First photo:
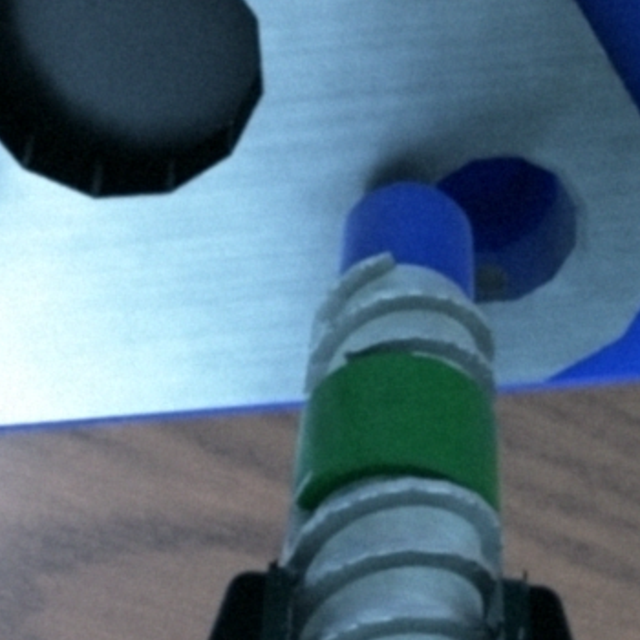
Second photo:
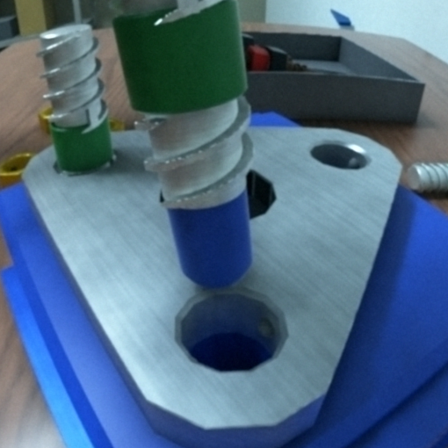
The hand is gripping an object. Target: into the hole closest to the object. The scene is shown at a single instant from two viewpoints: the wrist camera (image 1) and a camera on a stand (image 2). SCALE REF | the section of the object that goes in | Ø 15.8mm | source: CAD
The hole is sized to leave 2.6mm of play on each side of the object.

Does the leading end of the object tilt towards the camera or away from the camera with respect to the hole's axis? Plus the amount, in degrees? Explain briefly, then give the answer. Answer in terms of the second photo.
If it were straight, the object would be seen about 48° from end-on
It's seen about 52° from end-on
Its rear end leans 52 - 48 = 4° away from the camera, so its leading end points towards the camera
Final answer: Towards, 4°
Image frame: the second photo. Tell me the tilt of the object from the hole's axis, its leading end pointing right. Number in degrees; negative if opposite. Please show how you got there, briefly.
Leading end at [218, 270]
50 mm back along its center line: [178, 33]
If it were straight, that would be at [219, 33]
The difference has a component of 42.8 px left
At about 6.37 px/mm, that's 42.8 / 6.37 = 6.7 mm
Its rear end leans asin(6.7 / 50) = 8° that way, so its leading end points right
Final answer: +8
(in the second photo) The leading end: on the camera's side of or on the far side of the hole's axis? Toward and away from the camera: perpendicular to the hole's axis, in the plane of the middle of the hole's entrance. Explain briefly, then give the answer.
The second photo: leading end at [218, 270], hole at [231, 326]
The first photo: leading end at [407, 226], hole at [497, 236]
Let g be the gap along the axis, d the offset away from the second photo's camera, and s the offset to the right in the second photo
s ≈ -3.0 mm
In the second photo it looks 12.1 mm out along the axis: 0.64 g + 0.76 d + 0.02 s = 12.1
In the first photo it looks -4.6 mm out along the axis: 0.49 g - 0.68 d - 0.55 s = -4.6
Solving: g = 4.4 mm, d = 12.3 mm
Final answer: Far side
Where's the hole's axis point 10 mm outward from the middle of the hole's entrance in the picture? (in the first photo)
[509, 274]
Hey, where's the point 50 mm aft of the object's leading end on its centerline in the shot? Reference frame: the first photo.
[395, 503]
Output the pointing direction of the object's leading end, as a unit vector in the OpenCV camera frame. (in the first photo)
[0.02, -0.58, 0.81]
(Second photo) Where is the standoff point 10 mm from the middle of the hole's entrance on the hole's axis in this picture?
[232, 291]
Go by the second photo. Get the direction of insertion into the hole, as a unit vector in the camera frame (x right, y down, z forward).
[-0.01, 0.67, 0.74]
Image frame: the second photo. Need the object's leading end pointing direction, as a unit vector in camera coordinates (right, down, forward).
[0.12, 0.71, 0.69]
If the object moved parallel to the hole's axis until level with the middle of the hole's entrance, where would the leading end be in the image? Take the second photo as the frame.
[218, 284]
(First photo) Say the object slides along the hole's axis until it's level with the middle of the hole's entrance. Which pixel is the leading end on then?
[403, 211]
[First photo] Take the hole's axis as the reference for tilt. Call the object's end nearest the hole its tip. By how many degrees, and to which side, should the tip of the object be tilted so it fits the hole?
8° to the left
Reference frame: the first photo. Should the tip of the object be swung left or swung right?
It should be swung left.
